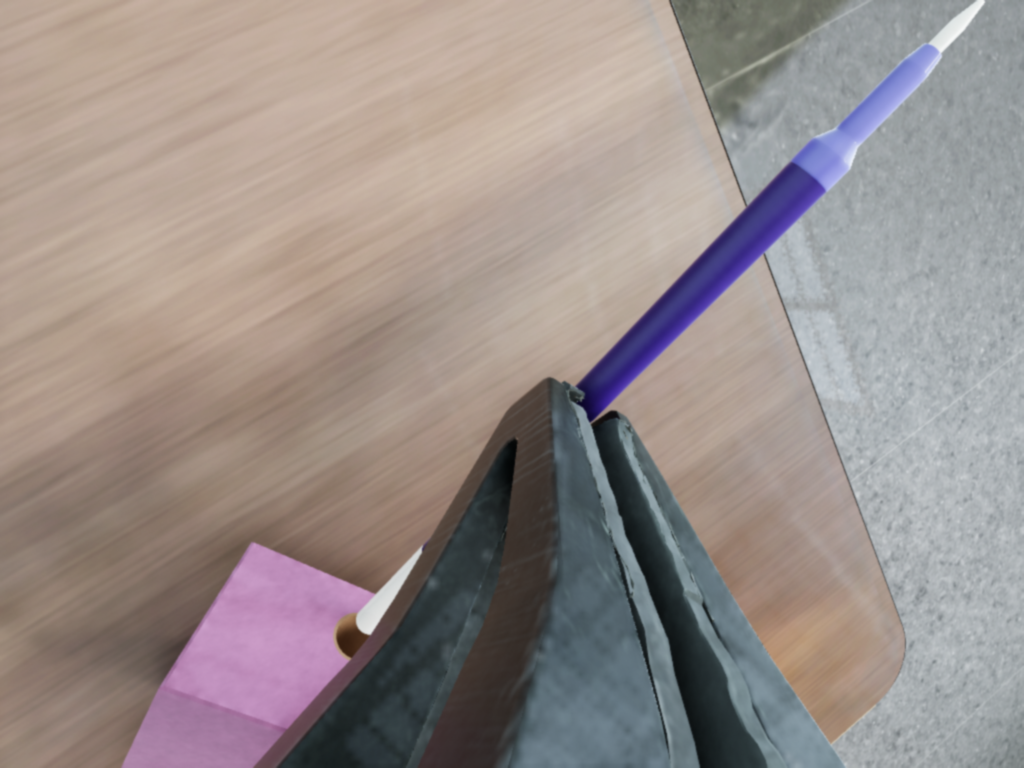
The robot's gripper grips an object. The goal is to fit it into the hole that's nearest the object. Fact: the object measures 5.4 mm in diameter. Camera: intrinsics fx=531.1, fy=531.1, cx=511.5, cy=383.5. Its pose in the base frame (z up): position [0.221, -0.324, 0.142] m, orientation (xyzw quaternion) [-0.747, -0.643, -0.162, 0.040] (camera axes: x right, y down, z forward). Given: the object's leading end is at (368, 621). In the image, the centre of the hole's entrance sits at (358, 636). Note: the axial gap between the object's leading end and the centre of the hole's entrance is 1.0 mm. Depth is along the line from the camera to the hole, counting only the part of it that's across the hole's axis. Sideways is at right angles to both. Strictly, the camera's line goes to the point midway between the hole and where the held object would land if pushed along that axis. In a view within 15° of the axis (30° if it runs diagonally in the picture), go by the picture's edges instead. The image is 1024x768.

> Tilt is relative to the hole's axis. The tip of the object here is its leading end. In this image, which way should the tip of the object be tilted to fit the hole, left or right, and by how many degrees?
Right, 5 degrees
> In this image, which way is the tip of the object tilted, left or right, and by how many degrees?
Left, 5 degrees
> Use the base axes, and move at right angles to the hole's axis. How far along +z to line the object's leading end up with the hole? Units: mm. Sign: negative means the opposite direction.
3
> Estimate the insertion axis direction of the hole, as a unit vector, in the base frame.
[0.73, -0.50, -0.46]
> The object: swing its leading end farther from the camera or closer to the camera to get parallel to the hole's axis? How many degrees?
0°
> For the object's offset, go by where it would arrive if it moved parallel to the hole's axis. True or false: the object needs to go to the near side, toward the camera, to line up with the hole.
True
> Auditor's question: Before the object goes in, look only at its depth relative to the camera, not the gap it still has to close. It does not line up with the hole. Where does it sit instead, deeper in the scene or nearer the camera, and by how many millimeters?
Deeper in the scene, 3 mm
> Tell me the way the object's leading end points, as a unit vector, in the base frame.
[0.67, -0.55, -0.50]
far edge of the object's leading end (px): (375, 611)
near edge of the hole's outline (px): (345, 654)
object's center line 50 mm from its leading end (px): (512, 475)
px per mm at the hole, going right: 5.0
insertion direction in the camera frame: [-0.52, 0.73, 0.44]
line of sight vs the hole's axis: 35°
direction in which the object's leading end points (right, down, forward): [-0.59, 0.67, 0.45]
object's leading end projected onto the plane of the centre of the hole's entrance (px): (366, 623)
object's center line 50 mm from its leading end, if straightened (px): (491, 457)
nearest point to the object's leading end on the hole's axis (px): (360, 634)
